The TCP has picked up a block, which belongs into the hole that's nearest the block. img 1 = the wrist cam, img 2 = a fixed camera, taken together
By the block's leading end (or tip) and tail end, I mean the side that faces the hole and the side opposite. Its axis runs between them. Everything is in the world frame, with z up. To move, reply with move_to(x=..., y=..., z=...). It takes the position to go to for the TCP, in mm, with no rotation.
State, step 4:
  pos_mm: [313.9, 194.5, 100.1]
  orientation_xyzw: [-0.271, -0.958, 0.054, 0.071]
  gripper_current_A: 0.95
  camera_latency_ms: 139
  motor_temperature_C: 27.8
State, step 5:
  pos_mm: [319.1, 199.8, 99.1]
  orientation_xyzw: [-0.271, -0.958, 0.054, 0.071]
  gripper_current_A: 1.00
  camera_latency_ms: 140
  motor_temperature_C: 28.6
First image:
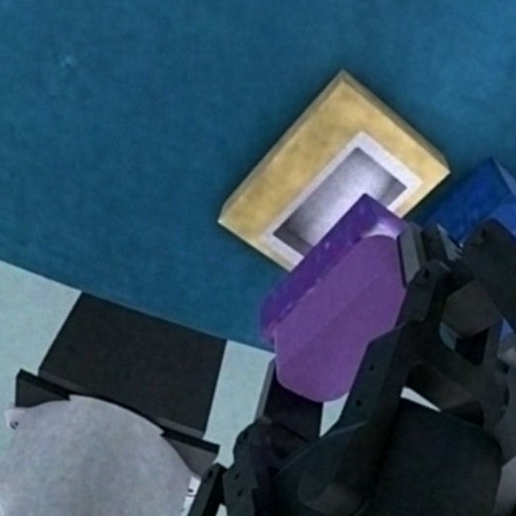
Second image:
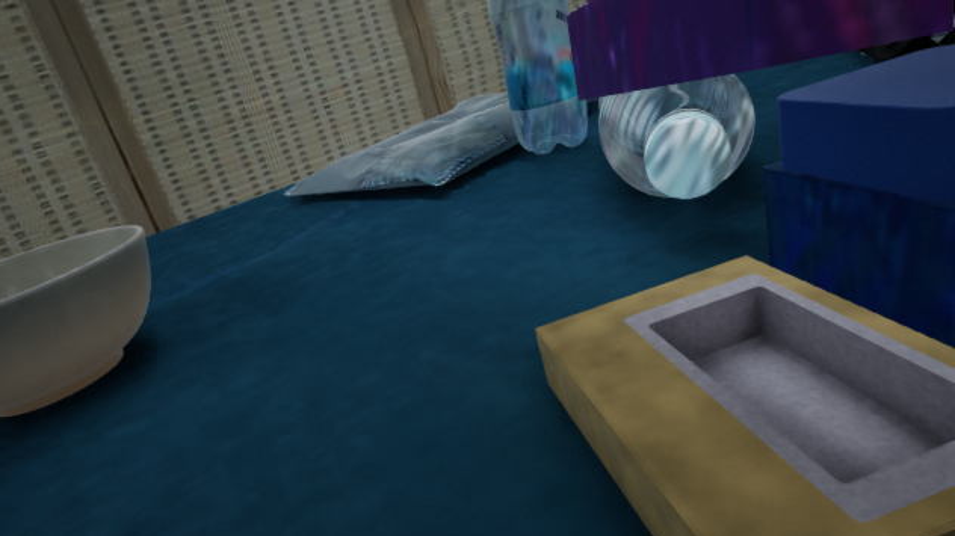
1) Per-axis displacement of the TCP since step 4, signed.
[5.2, 5.3, -1.0]
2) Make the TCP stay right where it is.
move_to(x=319.1, y=199.8, z=99.1)
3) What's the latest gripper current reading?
1.00 A
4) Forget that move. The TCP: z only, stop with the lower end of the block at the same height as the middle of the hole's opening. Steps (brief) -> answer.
Now at [319.1, 199.8, 99.1]
Move by [0.0, 0.0, -59.7]
x: 319.1 + 0.0 = 319.1
y: 199.8 + 0.0 = 199.8
z: 99.1 - 59.7 = 39.4
Answer: move_to(x=319.1, y=199.8, z=39.4)
